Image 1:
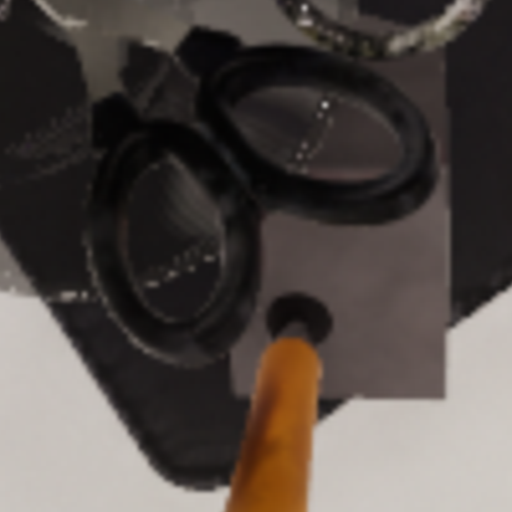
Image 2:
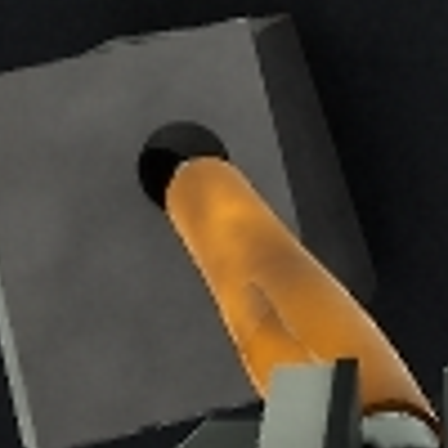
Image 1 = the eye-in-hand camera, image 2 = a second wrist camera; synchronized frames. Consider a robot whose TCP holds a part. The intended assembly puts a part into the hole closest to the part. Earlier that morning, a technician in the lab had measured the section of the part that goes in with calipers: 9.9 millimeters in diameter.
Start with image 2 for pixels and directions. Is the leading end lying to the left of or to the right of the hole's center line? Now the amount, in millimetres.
0 mm
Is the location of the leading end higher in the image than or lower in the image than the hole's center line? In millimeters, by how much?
0 mm
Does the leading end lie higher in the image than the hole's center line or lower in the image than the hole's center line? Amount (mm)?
0 mm
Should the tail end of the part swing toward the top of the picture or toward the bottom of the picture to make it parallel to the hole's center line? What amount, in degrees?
Up, 15 deg
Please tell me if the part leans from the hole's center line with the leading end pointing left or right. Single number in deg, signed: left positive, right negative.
1
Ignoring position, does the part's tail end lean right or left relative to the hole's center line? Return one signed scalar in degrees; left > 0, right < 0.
-1
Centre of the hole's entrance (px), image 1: [298, 321]
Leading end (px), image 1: [296, 327]
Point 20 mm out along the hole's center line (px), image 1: [288, 393]
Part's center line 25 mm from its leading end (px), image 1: [288, 383]
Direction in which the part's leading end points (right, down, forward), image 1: [0.26, -0.44, 0.86]
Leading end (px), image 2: [188, 169]
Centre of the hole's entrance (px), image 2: [184, 168]
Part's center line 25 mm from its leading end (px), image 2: [215, 210]
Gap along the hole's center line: 2 mm
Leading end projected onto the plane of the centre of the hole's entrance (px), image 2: [186, 171]
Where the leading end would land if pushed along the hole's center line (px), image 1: [297, 319]
